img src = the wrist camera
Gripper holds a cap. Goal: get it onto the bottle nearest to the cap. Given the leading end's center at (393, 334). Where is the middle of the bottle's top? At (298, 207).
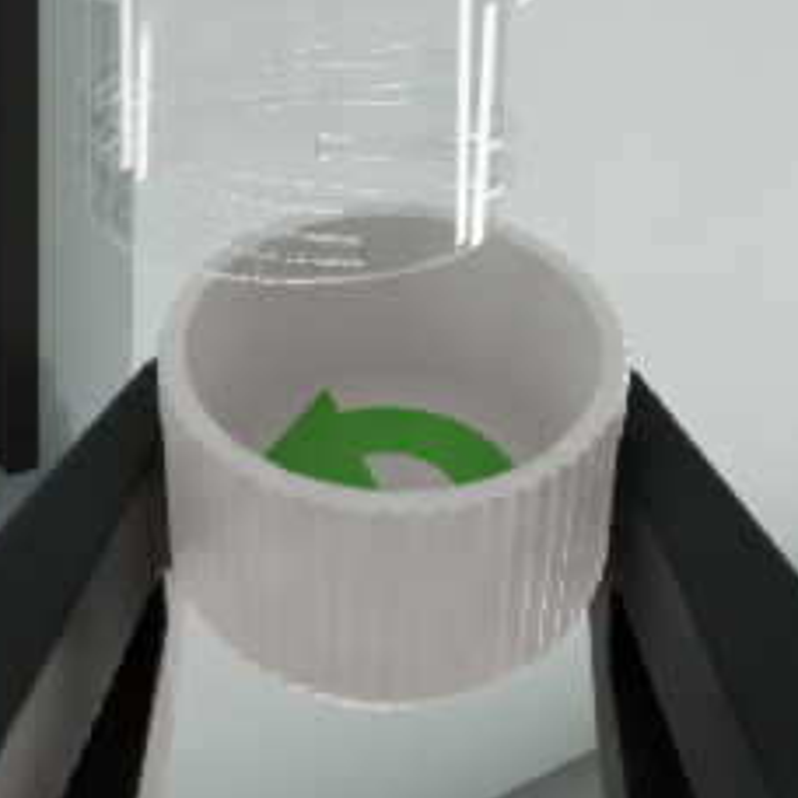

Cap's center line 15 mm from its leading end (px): (388, 505)
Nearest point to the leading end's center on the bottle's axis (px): (295, 326)
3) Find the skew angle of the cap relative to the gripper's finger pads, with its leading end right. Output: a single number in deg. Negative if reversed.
1
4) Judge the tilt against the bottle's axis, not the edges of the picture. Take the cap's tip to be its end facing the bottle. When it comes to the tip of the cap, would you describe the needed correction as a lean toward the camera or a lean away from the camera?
Away
